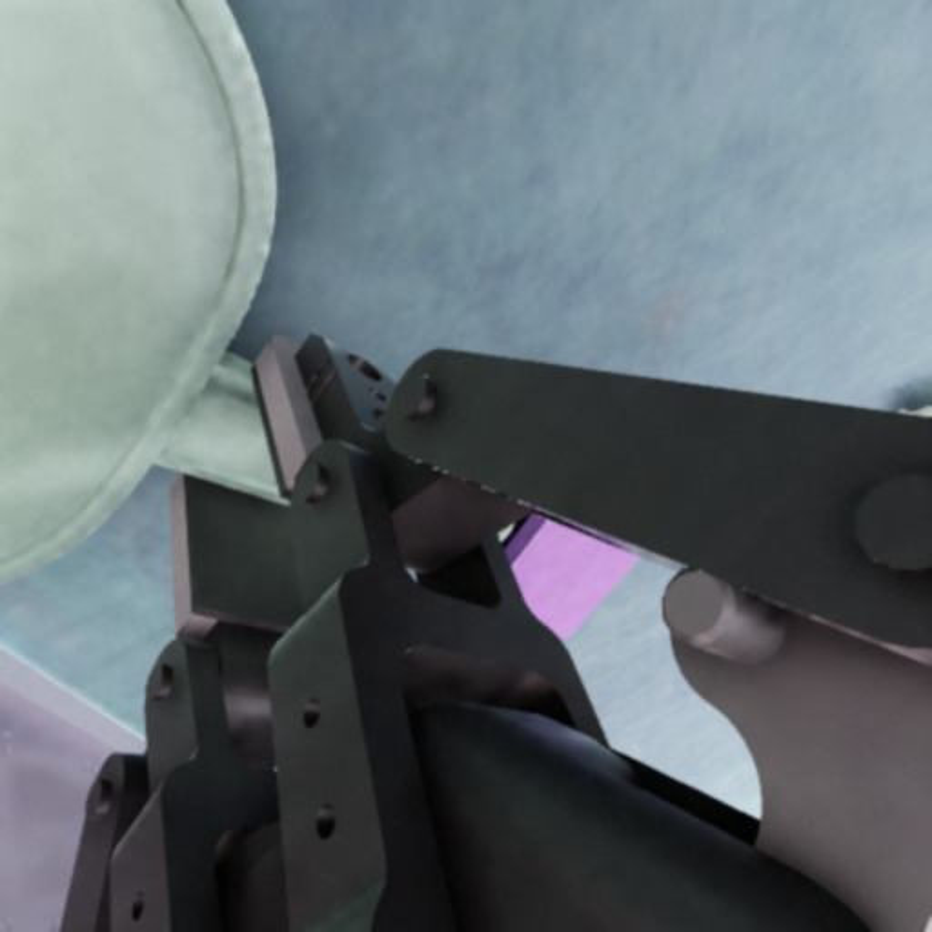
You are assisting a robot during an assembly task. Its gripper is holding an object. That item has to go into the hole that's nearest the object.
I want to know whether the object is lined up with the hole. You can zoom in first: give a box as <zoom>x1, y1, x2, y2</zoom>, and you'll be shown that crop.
<zoom>400, 410, 590, 600</zoom>
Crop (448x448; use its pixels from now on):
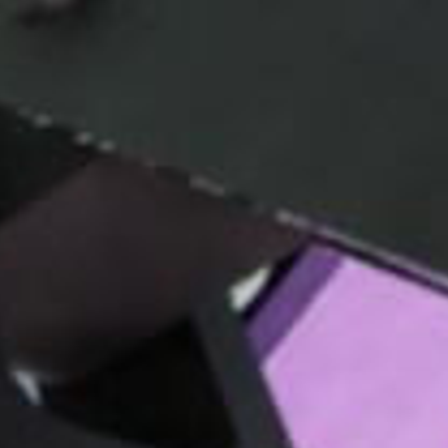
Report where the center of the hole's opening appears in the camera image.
[244, 284]
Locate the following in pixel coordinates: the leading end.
[237, 281]
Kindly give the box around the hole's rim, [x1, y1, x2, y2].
[174, 182, 320, 384]
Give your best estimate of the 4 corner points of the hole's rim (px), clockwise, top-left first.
[286, 182], [320, 232], [203, 384], [174, 332]
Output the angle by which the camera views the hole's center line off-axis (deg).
48°
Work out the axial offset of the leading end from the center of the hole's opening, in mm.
1.4 mm
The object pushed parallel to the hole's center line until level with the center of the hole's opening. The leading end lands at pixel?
[247, 283]
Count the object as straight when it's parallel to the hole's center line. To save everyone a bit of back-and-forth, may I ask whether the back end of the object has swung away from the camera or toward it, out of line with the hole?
Toward
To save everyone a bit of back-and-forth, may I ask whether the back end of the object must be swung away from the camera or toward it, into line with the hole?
Away
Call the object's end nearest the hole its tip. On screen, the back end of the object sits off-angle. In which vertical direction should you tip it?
Down
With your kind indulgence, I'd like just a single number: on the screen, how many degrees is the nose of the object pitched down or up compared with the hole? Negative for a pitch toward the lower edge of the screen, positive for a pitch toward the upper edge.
-8°
